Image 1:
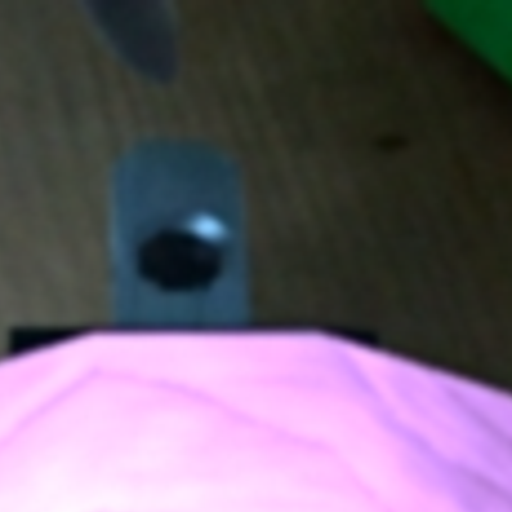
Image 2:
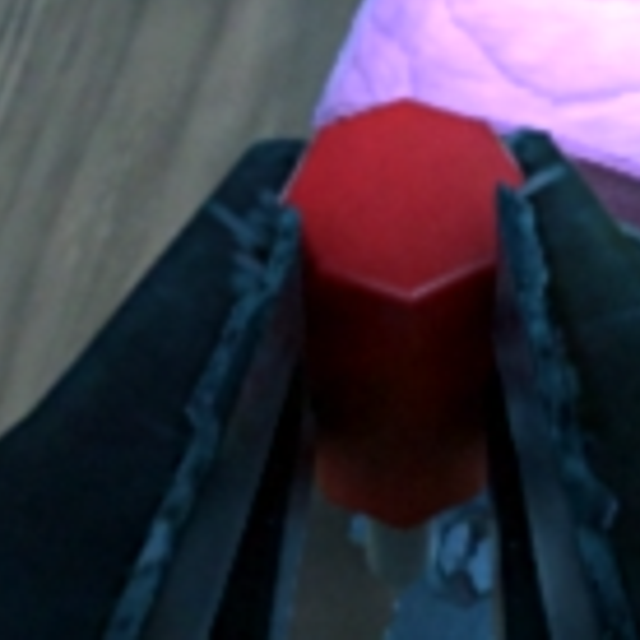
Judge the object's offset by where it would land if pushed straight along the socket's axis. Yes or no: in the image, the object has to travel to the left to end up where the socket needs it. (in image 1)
No
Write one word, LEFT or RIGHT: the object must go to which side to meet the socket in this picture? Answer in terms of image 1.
RIGHT
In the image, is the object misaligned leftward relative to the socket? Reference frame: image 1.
Yes
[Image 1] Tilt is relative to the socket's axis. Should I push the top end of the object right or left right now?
Right
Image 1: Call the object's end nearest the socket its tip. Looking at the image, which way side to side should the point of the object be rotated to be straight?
Left
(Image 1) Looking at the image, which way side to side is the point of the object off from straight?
Right
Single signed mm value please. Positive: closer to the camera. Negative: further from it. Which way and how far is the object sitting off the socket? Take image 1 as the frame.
-4.0
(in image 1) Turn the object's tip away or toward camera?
toward
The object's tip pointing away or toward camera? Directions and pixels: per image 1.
away
